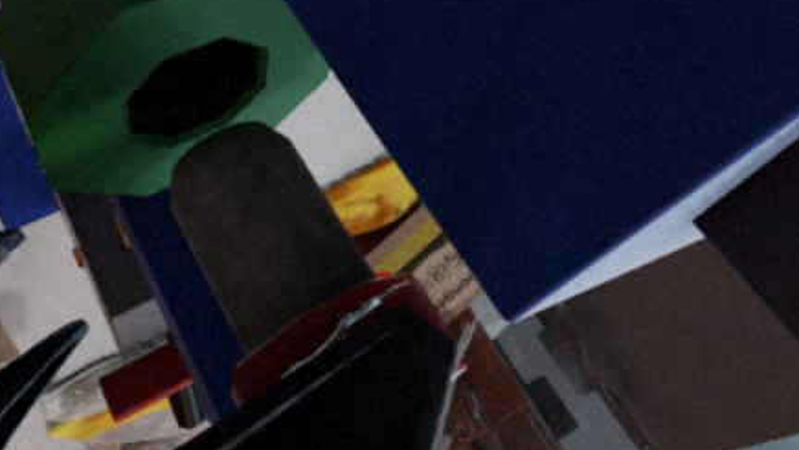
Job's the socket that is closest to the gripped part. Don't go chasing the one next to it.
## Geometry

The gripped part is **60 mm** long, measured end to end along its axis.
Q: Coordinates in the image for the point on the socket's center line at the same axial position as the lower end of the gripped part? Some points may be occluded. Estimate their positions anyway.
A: (227, 145)
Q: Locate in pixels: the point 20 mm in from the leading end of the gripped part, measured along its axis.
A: (272, 247)
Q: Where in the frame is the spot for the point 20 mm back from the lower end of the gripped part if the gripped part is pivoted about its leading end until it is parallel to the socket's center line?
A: (272, 246)
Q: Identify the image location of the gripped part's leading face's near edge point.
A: (207, 133)
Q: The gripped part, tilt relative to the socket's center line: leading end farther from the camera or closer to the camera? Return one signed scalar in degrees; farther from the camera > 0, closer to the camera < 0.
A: -1
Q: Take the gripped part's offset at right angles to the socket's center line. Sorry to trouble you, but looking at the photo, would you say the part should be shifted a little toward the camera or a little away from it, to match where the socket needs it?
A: toward
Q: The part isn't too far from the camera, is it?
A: Yes, it is.
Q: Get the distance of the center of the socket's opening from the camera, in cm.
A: 14.6 cm
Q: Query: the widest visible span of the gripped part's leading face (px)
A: 119
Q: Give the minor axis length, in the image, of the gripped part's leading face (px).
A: 49
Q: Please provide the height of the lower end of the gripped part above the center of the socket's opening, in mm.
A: 13
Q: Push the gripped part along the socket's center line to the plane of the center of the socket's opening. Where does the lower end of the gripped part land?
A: (191, 104)
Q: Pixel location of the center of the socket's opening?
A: (197, 93)
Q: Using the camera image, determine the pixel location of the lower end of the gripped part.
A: (220, 156)
